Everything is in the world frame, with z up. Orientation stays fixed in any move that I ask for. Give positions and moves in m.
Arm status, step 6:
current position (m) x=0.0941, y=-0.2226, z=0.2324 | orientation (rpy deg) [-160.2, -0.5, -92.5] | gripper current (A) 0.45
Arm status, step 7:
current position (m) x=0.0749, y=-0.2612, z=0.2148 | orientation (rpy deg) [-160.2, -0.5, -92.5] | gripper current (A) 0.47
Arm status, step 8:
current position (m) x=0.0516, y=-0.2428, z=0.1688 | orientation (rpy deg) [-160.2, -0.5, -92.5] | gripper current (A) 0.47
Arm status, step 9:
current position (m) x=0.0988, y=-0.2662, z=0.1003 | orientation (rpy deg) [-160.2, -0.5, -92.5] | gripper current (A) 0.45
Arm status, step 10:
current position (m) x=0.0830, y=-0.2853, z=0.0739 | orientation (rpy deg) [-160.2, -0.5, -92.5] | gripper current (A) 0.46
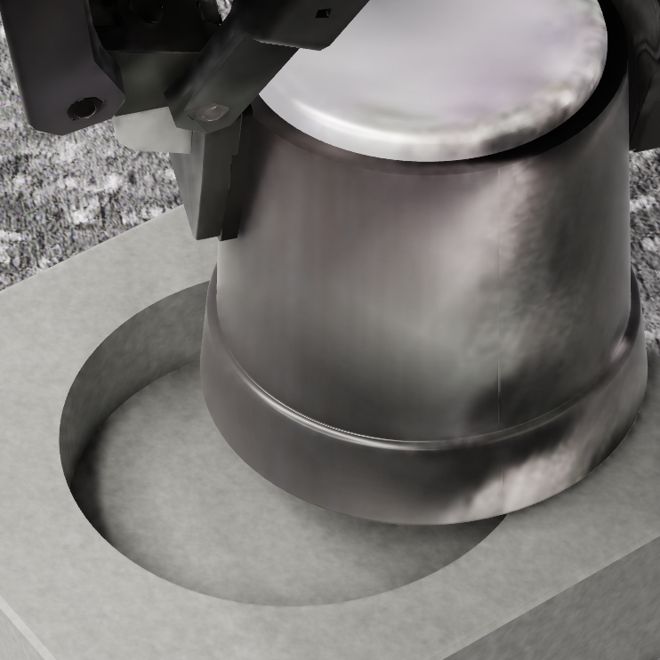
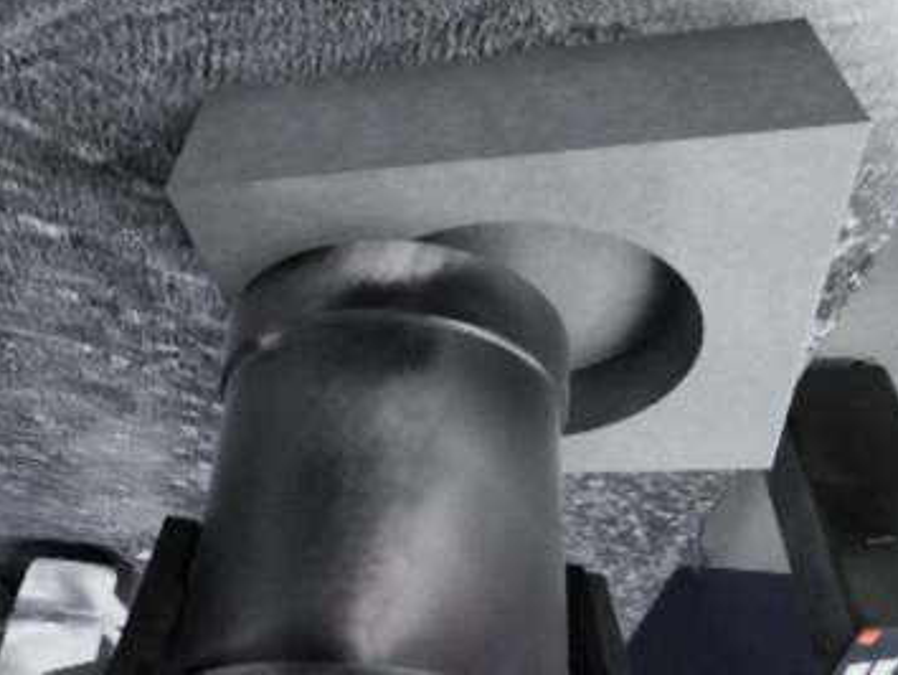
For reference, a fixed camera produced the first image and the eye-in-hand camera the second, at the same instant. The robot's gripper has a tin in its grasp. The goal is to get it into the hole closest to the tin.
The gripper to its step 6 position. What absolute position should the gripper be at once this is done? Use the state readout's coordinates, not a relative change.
x=0.0941, y=-0.2226, z=0.2324
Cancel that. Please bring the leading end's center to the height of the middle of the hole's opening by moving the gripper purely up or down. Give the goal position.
x=0.0830, y=-0.2853, z=0.0736
